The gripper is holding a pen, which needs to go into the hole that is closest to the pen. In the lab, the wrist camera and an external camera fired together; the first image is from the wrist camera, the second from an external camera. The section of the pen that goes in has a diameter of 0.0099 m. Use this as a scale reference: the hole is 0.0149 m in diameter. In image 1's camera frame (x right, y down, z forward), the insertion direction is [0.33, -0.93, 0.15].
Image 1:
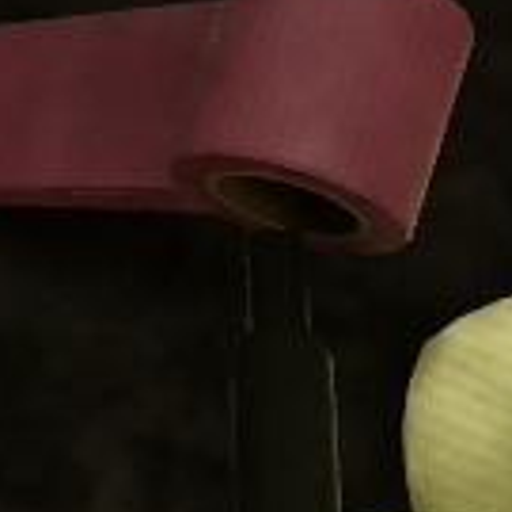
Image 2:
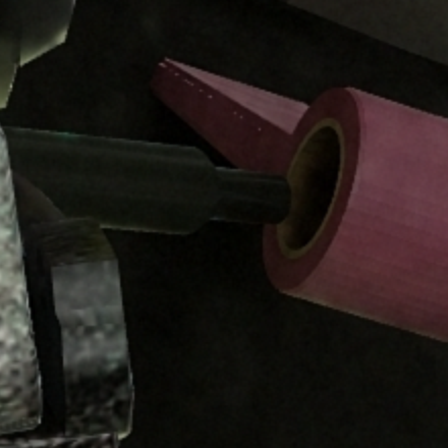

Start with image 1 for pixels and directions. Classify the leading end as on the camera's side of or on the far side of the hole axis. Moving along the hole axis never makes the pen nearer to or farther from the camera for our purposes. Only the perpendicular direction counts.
far side
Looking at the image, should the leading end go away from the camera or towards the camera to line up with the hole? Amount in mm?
towards, 4.0 mm
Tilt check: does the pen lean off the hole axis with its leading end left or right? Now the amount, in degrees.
left, 19°
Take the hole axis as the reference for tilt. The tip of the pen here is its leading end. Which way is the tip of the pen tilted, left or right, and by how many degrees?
Left, 19 degrees
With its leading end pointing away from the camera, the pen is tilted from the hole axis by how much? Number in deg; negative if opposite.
10
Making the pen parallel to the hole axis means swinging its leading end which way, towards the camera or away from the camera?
towards
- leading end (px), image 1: (275, 240)
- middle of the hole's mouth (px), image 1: (286, 205)
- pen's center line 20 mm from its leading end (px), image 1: (283, 428)
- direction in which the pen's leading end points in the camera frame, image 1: [0.02, -0.94, 0.34]
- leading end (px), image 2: (274, 199)
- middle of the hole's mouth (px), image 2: (310, 188)
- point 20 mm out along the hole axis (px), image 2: (153, 139)
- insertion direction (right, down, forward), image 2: [0.90, 0.30, 0.31]
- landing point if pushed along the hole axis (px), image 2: (294, 205)
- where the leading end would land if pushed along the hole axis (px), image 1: (282, 216)
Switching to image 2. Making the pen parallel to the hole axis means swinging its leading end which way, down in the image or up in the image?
down
